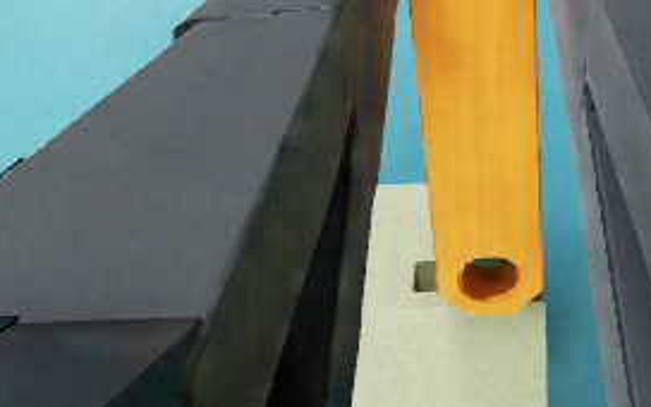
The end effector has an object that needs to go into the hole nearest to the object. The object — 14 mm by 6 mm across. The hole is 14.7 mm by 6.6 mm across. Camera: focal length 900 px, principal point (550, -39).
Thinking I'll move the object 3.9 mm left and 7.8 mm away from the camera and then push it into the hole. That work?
Not yet. Swing the object's rear end 7 deg away from the camera, pivoting on its leading end. Then make that move, and guide it straight in.
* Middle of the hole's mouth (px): (463, 274)
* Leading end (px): (492, 298)
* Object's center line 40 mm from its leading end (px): (477, 60)
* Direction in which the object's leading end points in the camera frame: [0.01, 0.88, 0.48]
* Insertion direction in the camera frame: [0.01, 0.93, 0.36]
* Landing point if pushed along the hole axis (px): (492, 310)
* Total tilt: 7 deg
